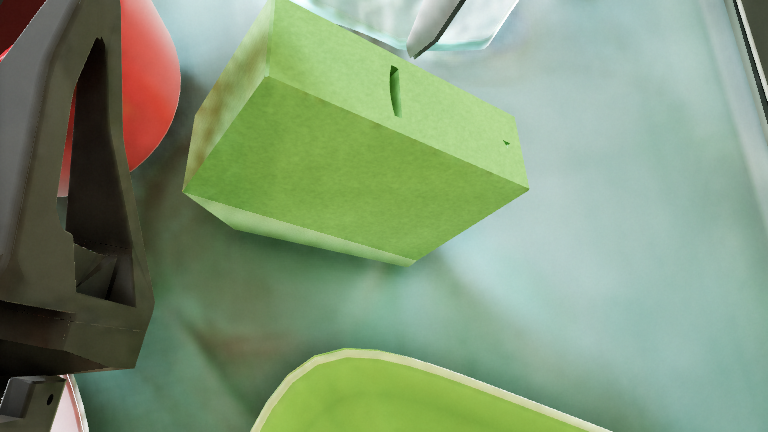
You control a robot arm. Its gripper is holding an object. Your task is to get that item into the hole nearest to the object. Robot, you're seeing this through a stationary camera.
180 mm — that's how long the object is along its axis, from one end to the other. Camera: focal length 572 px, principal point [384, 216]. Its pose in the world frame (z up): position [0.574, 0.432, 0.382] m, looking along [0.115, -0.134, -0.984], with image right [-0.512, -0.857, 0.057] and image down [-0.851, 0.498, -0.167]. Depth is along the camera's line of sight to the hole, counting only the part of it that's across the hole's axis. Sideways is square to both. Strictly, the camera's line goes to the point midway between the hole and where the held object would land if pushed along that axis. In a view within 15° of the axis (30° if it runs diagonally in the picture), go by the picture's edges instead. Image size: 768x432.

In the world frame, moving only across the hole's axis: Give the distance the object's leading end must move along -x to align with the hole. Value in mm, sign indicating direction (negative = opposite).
2
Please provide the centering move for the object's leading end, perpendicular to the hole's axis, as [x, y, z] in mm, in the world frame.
[-1.8, -5.0, -4.0]
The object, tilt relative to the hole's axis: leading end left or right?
Right
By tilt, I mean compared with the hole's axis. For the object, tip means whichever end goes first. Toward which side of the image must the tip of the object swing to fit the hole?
Left
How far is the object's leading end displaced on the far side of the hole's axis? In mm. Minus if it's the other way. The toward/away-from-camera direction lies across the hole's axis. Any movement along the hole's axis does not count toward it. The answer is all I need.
-5
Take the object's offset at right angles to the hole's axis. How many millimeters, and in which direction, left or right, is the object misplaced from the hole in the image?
4 mm, left
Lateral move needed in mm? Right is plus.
4 mm
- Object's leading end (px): [409, 49]
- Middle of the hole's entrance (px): [395, 90]
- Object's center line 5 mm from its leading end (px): [421, 31]
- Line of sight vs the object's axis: 57.9°
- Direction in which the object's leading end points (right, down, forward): [-0.44, 0.52, 0.73]
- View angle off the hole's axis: 55.7°
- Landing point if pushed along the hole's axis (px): [373, 87]
